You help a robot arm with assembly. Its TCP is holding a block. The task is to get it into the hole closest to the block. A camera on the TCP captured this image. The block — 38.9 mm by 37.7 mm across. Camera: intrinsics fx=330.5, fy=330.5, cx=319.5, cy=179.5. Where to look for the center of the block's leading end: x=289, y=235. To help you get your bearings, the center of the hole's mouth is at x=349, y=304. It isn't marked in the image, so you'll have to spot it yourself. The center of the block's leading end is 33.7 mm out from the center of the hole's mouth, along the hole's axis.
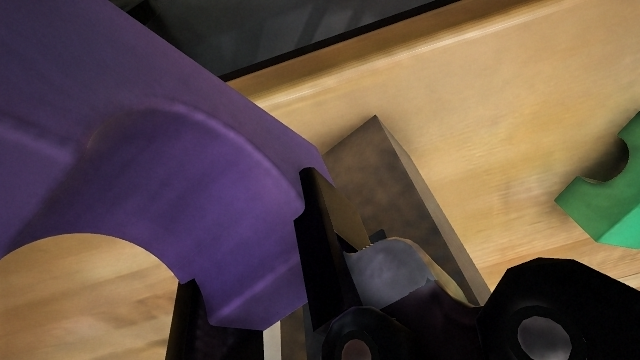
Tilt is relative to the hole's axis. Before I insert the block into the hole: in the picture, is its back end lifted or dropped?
Dropped
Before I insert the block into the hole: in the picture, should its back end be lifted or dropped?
Lifted
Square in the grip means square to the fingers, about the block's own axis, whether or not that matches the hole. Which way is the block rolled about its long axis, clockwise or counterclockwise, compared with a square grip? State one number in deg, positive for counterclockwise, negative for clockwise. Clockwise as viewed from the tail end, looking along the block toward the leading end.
-0.1
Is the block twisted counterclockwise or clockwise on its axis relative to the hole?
Counterclockwise
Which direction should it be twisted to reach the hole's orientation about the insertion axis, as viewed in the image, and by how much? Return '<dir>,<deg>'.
clockwise,1.8
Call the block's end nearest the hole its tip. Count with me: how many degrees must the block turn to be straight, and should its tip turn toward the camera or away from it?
10.7 degrees, toward the camera.
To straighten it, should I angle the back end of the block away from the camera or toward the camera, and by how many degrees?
Away from the camera, 10.7 degrees
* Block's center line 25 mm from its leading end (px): x=213, y=208
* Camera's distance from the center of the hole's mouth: 11.4 cm
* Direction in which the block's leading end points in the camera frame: [0.61, 0.36, 0.71]
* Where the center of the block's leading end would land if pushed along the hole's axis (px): x=359, y=283
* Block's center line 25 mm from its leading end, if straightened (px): x=216, y=186
